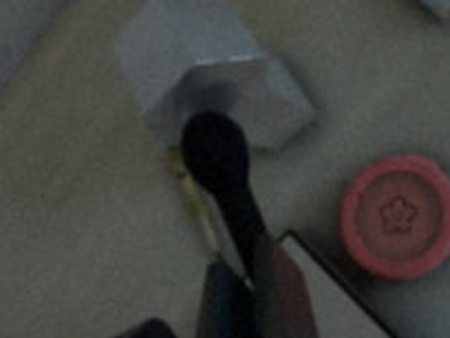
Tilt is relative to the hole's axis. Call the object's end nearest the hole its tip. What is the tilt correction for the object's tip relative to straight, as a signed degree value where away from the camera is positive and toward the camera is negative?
-4°

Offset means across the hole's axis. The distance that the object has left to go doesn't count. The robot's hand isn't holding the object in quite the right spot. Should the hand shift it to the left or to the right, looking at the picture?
It should shift it to the right.

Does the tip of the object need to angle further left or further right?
Further left
